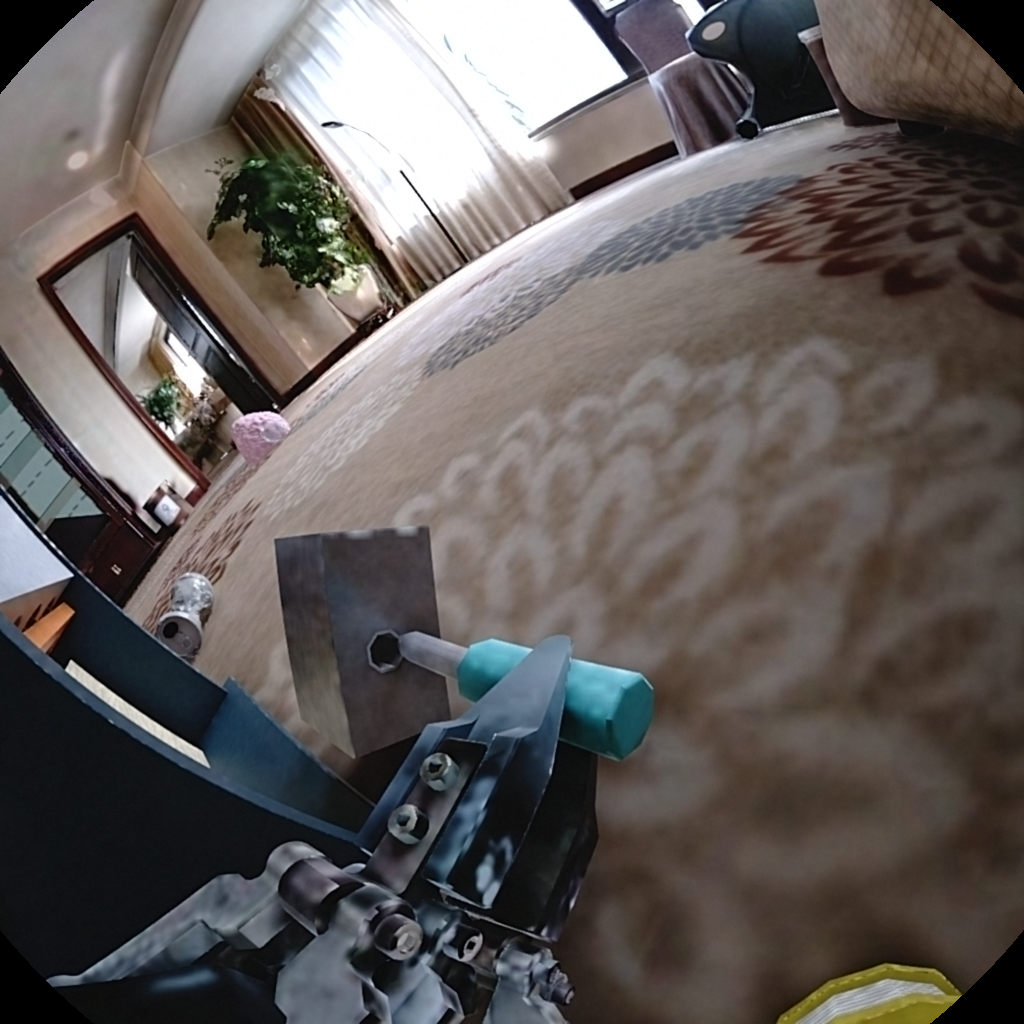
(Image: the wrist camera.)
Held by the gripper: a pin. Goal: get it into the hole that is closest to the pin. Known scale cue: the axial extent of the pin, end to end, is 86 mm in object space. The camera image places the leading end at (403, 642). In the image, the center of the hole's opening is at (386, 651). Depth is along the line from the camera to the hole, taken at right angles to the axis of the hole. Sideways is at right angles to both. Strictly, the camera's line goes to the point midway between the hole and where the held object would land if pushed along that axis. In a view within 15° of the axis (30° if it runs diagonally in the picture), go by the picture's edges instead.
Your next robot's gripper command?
Tilt the pin's back end 5° up in the image and 2° farther from the camera, pivoting on its leading end. Move the pin 4 mm down in the image and 4 mm closer to the camera. Then slide it straight in.
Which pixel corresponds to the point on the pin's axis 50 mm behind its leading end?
(507, 681)
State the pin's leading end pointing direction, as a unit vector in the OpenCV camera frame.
[-0.69, 0.03, 0.72]
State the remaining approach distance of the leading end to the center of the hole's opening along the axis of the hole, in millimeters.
2 mm
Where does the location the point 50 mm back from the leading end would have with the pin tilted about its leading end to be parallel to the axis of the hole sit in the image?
(516, 666)
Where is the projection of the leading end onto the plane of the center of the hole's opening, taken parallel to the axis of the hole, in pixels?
(400, 641)
